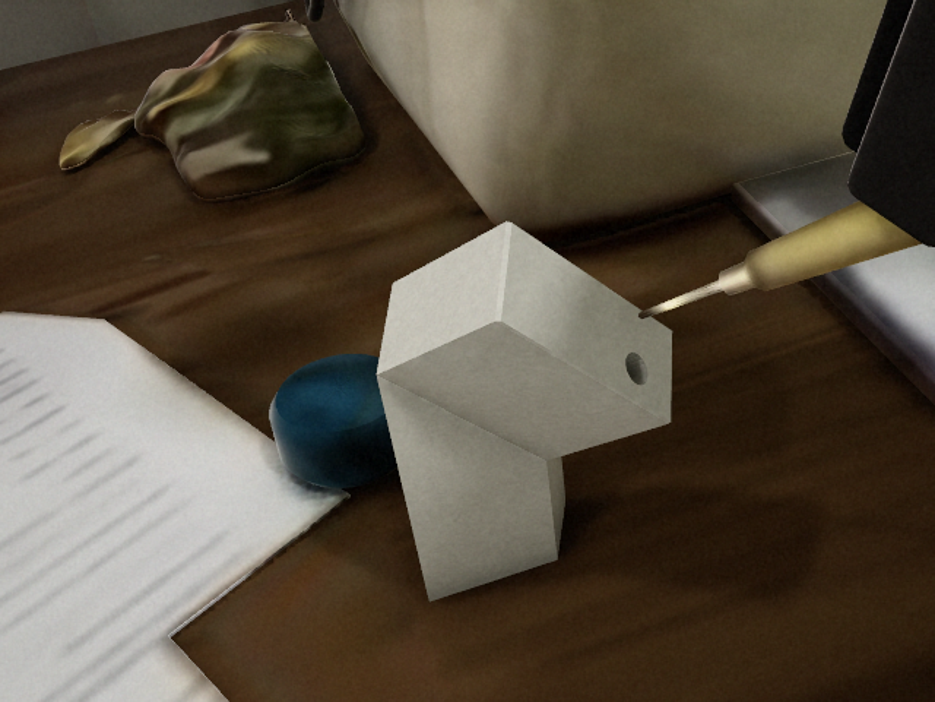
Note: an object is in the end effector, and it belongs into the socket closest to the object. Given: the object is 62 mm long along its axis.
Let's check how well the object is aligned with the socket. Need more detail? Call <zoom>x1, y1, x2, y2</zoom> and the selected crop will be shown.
<zoom>590, 200, 790, 400</zoom>
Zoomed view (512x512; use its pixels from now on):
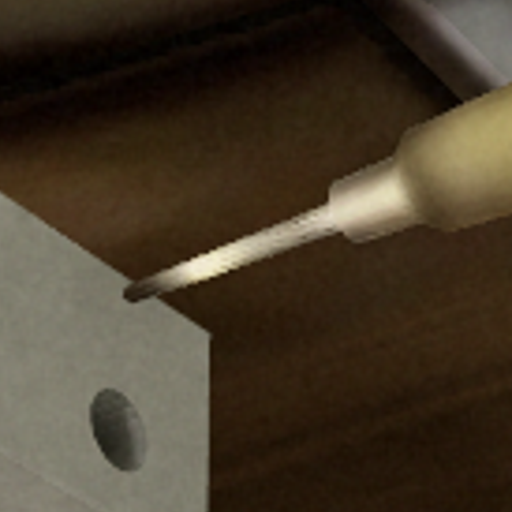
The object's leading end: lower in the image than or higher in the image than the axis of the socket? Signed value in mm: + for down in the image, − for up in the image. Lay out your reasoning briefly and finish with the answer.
Leading end at [122, 298], socket at [119, 430]
Gap along the axis ≈ 0.9 mm
Pushed straight in, it lands at [110, 302]
Its miss has a component of 122.8 px up in the image
Scale that way ≈ 15.75 px/mm
Offset = 122.8 / 15.75 = 7.8 mm
=> -7.8
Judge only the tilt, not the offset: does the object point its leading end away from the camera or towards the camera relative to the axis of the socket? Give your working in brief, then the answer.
If it were straight, the object would be seen about 57° from end-on
It's seen about 59° from end-on
Its back end leans 59 - 57 = 2° away from the camera, so its leading end points towards the camera
=> towards
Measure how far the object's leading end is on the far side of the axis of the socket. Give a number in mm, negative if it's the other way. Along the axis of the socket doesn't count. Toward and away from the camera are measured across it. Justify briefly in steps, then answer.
Leading end at [122, 298], socket at [119, 430]
Gap along the axis ≈ 0.9 mm
Pushed straight in, it lands at [110, 302]
Its miss has a component of 38.5 px away from the camera
Scale that way ≈ 8.84 px/mm
Offset = 38.5 / 8.84 = 4.4 mm
=> +4.4
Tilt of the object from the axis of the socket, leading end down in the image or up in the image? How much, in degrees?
1° up
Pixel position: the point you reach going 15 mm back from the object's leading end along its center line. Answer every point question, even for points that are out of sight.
[324, 221]
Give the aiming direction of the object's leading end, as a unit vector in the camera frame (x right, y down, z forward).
[-0.70, 0.29, 0.65]
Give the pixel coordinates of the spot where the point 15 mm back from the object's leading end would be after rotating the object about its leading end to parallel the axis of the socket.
[319, 219]
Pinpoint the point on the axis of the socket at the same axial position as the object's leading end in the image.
[130, 426]
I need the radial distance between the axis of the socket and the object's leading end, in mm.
8.9
